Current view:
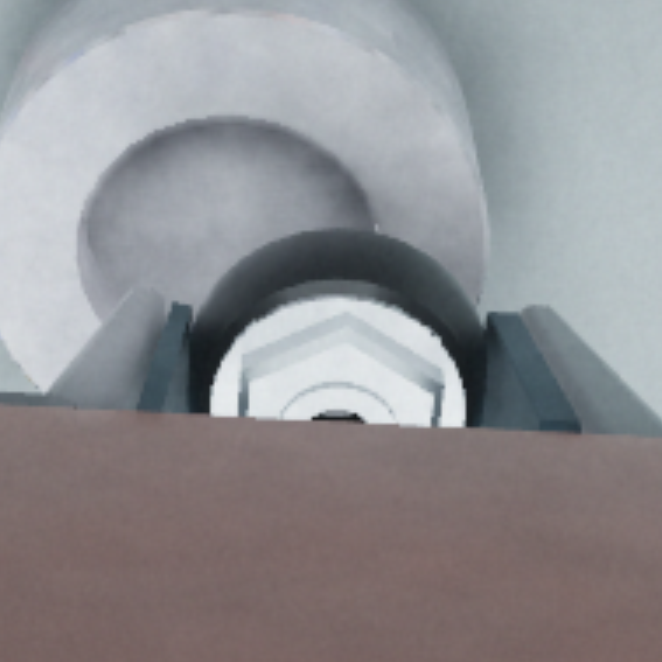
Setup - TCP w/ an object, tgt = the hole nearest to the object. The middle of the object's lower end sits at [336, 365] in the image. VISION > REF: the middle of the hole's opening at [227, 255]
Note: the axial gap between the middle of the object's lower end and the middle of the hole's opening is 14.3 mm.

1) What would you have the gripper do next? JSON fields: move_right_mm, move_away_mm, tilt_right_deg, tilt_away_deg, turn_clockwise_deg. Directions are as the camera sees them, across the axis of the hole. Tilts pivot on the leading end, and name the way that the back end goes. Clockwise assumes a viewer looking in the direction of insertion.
{"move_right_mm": -11.2, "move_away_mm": -4.6, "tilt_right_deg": 1, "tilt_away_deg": 3, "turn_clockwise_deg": 0}
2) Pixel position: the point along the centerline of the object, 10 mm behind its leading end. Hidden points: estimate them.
[336, 414]
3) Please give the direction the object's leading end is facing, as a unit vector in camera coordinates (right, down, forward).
[0.10, -0.45, 0.89]
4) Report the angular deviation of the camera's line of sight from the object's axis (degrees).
28
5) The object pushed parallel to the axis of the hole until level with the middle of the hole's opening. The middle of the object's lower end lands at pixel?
[333, 295]
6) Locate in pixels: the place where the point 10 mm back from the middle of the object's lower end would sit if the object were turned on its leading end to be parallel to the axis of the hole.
[338, 420]
